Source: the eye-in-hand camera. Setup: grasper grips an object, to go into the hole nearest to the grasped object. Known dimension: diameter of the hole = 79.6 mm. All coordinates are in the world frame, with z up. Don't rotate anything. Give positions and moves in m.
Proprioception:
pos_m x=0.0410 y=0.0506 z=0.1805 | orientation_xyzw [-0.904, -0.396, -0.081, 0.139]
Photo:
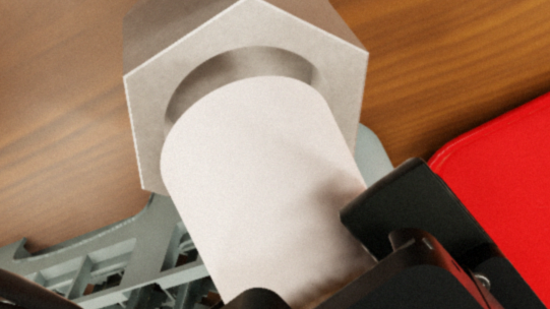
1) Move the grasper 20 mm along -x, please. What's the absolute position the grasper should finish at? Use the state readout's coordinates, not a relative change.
x=0.0210 y=0.0506 z=0.1805
